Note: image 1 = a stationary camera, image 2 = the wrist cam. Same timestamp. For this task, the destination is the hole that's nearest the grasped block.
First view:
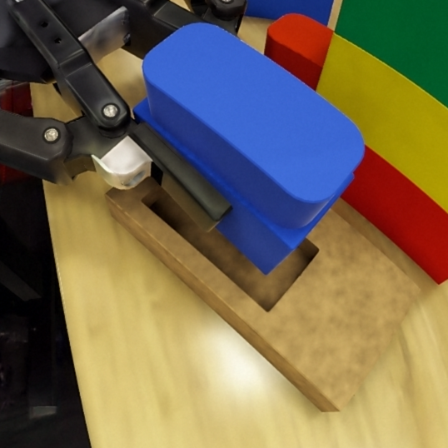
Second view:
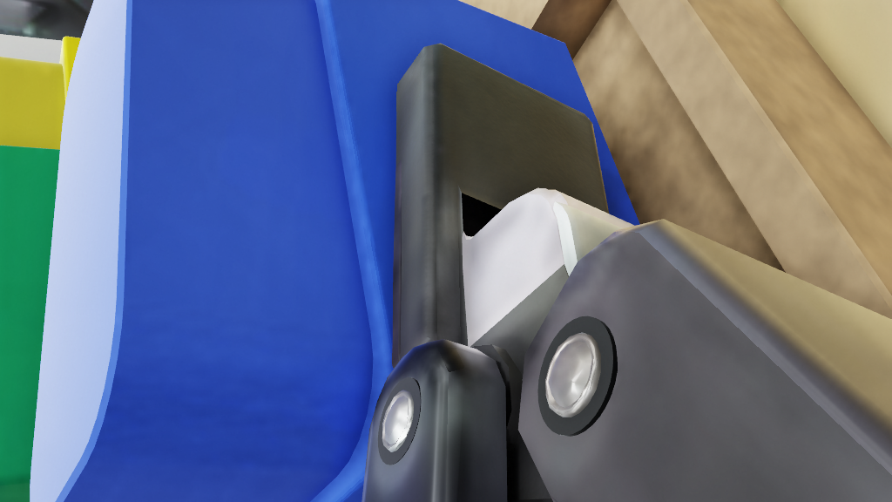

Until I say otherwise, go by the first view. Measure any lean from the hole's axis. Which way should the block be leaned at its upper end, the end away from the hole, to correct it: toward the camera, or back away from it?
Back away from it
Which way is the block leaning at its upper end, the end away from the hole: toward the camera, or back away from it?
Toward the camera
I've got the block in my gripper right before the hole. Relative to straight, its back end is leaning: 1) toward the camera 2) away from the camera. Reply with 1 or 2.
1
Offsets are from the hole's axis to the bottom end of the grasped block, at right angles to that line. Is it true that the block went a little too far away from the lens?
Yes
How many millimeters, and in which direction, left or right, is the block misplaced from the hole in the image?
3 mm, left
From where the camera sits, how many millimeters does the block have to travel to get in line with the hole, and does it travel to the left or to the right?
3 mm, to the right
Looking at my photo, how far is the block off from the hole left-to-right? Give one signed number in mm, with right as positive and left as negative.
-3 mm
